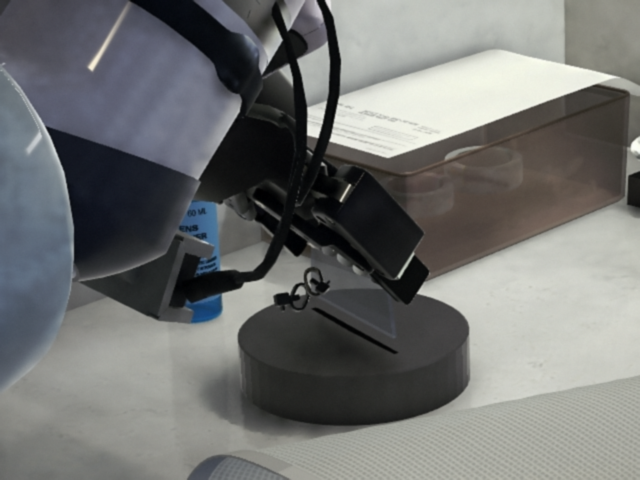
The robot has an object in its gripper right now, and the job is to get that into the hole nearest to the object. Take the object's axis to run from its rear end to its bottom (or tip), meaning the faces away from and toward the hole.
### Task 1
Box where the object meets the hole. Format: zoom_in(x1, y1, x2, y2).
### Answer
zoom_in(230, 230, 410, 410)
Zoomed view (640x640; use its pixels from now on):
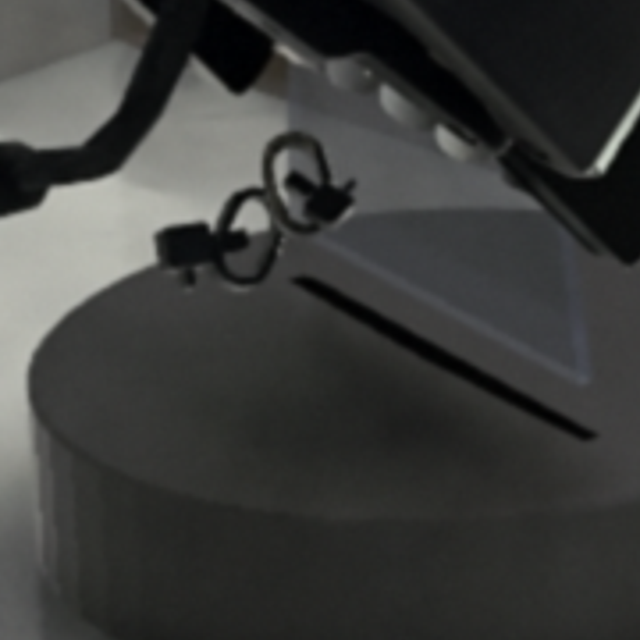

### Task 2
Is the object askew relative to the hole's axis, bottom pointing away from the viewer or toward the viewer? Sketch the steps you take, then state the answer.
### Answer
If it were straight, the object would be seen about 68° from end-on
It's seen about 65° from end-on
Its rear end leans 68 - 65 = 3° toward the viewer, so its bottom points away from the viewer
So: Away

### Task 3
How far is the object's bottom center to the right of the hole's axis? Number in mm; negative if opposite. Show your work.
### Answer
Bottom at (435, 304), hole at (438, 356)
Gap along the axis ≈ 7.9 mm
Pushed straight in, it lands at (437, 355)
Its miss has a component of 0.3 px to the left
Scale that way ≈ 7.0 px/mm
Offset = 0.3 / 7.0 = 0.0 mm
So: 0.0

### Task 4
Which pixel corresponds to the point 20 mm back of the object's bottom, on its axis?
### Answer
(422, 176)

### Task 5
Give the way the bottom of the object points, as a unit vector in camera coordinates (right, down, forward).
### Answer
[0.10, 0.92, 0.39]

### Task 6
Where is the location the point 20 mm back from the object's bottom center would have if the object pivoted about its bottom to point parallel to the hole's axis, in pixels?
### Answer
(429, 173)

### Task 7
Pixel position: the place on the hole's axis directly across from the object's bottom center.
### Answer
(435, 305)
